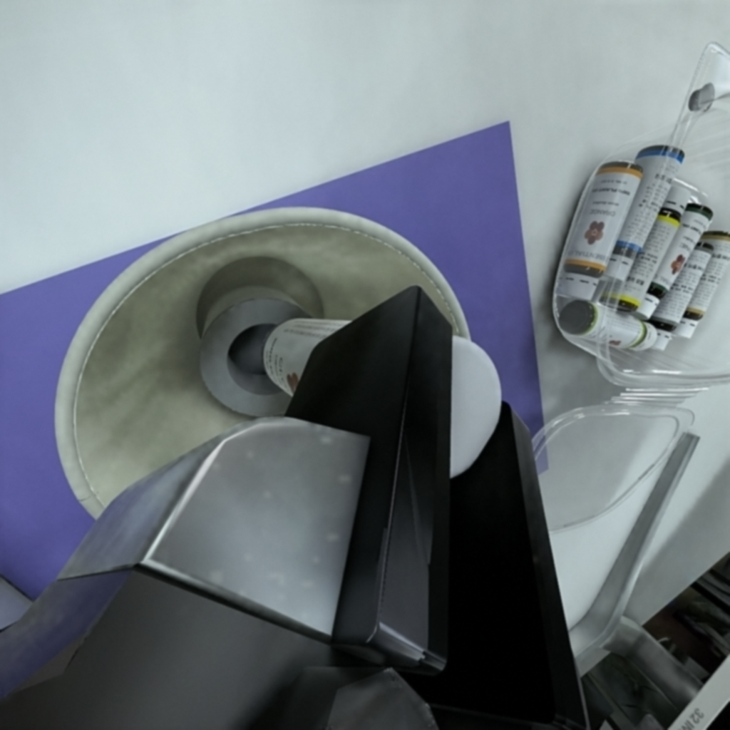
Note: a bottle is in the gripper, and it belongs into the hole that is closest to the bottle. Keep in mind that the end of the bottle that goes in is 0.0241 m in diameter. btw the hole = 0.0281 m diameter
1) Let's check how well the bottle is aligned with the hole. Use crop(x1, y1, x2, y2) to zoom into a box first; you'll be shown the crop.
crop(160, 230, 380, 450)
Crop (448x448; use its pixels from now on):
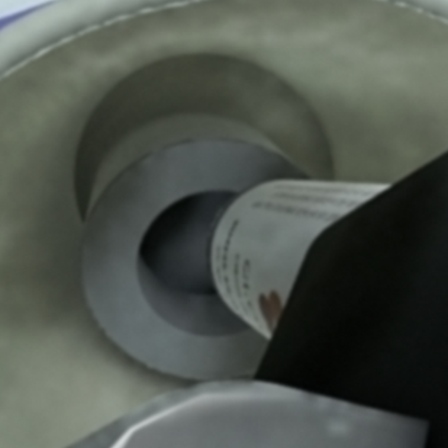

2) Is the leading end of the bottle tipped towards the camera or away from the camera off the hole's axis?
Away

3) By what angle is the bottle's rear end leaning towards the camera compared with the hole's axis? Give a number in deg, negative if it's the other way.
8

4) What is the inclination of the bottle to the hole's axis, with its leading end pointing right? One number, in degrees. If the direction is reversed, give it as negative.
-10

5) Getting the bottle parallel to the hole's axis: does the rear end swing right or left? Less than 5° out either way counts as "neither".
Left

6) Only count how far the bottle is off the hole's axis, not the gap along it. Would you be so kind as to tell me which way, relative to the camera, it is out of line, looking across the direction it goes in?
Toward the camera

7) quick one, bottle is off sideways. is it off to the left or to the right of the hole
to the right

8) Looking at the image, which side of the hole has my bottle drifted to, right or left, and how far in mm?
Right, 10.0 mm

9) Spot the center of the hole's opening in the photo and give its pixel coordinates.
x=218, y=265

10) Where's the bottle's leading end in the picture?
x=276, y=252

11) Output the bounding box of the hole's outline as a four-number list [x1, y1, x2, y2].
[136, 190, 294, 336]

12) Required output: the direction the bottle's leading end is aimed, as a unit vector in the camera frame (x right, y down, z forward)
[-0.46, -0.12, 0.88]

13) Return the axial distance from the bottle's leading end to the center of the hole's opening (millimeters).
14.6 mm

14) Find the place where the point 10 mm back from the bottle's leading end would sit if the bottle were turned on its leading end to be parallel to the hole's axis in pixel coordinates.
x=288, y=271

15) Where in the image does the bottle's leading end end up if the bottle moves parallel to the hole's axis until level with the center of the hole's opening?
x=262, y=229
